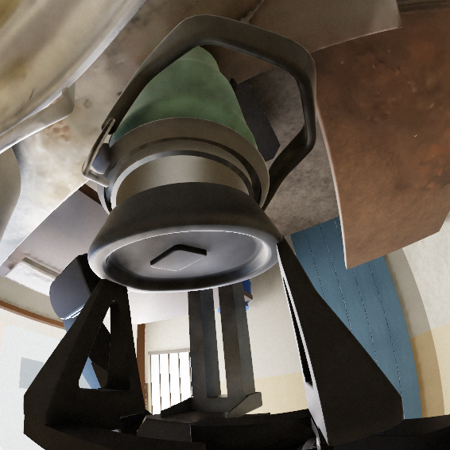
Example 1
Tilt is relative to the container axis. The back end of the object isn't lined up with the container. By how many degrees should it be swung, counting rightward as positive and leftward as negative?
-3°

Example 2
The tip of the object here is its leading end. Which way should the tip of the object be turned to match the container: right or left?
Right

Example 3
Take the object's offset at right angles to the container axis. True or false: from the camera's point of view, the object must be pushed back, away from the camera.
False

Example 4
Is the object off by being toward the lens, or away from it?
Away from the lens, 7 mm.

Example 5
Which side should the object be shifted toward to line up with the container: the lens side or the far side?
the lens side

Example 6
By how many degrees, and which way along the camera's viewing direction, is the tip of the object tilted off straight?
7° toward the camera
